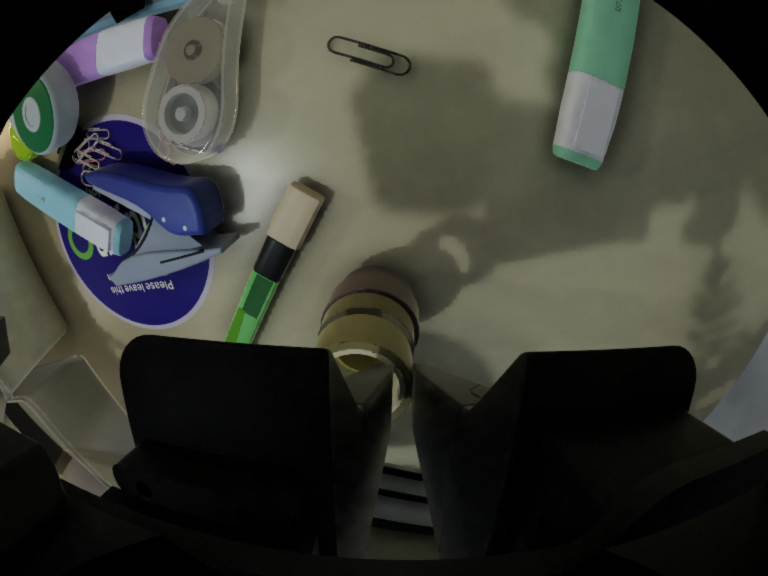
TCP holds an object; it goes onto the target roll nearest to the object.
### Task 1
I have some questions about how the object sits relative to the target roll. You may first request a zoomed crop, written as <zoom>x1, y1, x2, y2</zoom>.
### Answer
<zoom>210, 230, 450, 470</zoom>
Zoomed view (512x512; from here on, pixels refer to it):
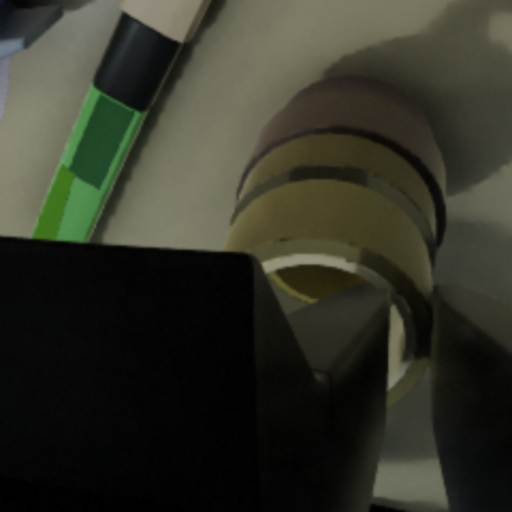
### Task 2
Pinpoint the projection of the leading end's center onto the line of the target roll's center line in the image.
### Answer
[320, 308]
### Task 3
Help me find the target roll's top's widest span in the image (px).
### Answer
209 px
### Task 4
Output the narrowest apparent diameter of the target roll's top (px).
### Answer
162 px
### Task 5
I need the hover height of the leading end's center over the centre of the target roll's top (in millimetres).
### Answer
14.5 mm
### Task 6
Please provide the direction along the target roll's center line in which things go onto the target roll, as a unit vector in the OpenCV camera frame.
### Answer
[0.06, -0.48, 0.88]
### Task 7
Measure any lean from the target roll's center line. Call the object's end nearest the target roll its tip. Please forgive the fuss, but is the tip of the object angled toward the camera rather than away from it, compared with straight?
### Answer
No
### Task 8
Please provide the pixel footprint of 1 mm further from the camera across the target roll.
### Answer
4.3
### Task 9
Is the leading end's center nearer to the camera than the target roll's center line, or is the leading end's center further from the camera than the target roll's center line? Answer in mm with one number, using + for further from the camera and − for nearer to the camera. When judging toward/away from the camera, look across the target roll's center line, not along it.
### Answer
-8.0
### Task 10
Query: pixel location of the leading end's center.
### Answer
[325, 271]
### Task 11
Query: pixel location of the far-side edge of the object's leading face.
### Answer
[311, 350]
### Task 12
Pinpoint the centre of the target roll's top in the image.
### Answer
[330, 254]
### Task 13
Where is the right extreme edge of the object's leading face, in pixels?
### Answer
[428, 287]
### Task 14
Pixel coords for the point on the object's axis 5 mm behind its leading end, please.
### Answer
[323, 289]
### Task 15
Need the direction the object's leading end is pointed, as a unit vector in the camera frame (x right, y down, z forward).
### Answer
[0.03, -0.37, 0.93]
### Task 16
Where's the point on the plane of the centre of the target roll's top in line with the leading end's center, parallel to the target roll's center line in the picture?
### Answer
[335, 218]
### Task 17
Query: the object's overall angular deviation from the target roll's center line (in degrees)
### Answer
7°
